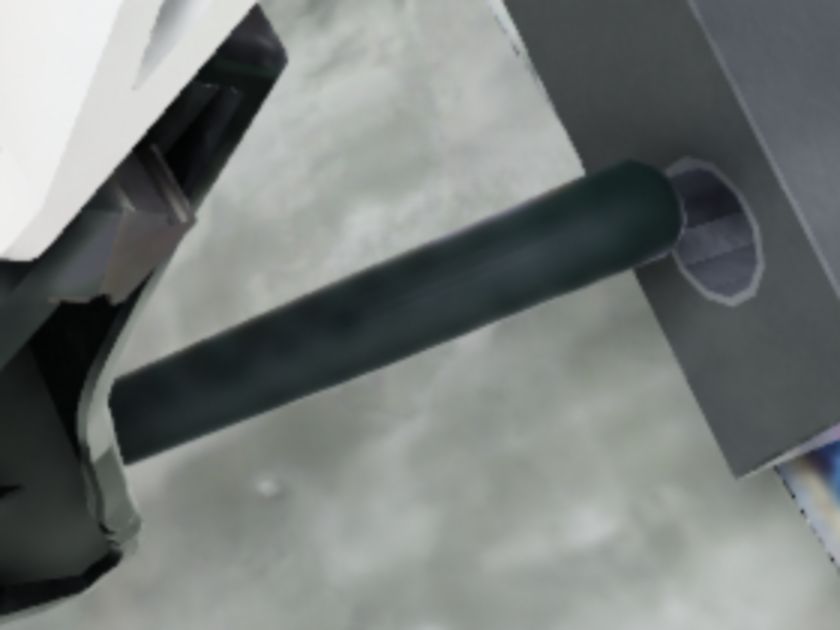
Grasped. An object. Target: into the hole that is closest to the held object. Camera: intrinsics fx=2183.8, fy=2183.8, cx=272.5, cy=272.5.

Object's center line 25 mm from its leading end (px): (500, 265)
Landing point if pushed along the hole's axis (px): (679, 193)
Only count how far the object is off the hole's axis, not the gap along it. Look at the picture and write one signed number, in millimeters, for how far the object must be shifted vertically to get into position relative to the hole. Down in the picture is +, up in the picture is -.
+5.6 mm
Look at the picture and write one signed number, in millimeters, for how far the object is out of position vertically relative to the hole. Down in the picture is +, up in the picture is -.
-5.6 mm
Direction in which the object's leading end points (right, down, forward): [0.88, -0.34, 0.34]
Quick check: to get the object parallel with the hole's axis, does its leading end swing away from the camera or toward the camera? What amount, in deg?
7 degrees away
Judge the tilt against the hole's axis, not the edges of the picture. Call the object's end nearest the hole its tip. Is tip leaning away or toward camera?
toward
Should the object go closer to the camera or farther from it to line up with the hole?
Closer
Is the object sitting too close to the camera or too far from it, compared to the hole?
Too far
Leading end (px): (668, 197)
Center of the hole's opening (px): (709, 231)
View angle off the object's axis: 60 degrees
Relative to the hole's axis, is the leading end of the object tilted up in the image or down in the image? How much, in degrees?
4 degrees up
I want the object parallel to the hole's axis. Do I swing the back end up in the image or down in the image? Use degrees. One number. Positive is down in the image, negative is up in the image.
-4
